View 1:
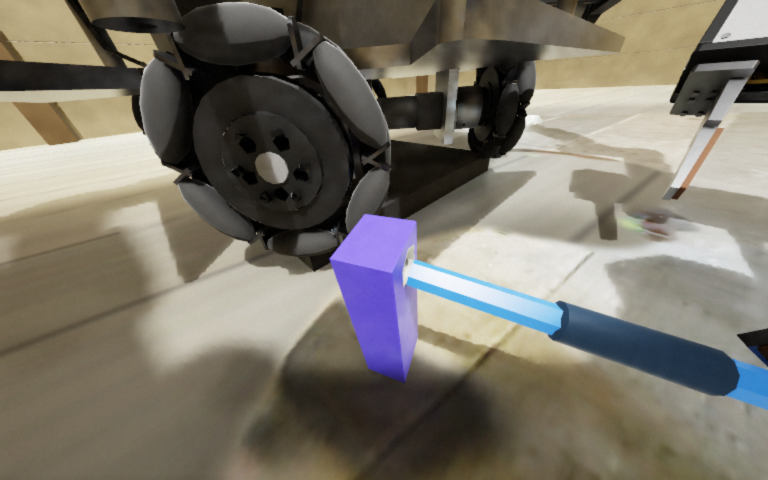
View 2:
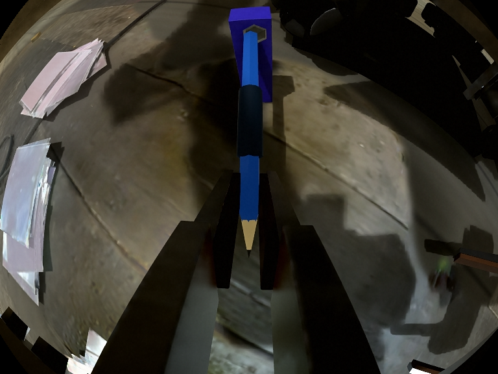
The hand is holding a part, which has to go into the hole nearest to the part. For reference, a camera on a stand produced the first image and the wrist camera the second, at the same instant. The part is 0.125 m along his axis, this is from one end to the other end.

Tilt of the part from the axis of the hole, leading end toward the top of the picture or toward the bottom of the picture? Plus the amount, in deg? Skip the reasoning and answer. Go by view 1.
6° up
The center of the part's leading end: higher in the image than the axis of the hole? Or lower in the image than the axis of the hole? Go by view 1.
lower
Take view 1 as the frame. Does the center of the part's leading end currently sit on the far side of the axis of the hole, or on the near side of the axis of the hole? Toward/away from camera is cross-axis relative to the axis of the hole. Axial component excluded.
near side
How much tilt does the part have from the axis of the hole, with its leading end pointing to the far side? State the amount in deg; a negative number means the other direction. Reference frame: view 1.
-6
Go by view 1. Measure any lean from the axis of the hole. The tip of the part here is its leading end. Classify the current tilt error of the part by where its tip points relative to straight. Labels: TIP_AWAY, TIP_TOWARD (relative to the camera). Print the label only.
TIP_TOWARD
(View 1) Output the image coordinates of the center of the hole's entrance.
[408, 265]
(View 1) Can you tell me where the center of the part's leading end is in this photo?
[410, 272]
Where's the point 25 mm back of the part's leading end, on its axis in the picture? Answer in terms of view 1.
[486, 296]
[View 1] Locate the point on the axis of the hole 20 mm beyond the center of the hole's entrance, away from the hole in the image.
[468, 277]
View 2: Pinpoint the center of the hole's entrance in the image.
[254, 34]
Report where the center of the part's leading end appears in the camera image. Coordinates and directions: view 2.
[250, 36]
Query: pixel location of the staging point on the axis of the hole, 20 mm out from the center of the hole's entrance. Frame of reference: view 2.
[254, 51]
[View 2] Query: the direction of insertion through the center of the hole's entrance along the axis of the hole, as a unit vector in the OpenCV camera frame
[0.02, -0.96, 0.28]
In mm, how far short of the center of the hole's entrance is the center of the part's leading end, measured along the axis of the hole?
1.4 mm
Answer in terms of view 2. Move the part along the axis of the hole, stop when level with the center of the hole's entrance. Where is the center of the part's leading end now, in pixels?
[250, 35]
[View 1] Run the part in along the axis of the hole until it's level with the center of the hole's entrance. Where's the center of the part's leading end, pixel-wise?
[406, 271]
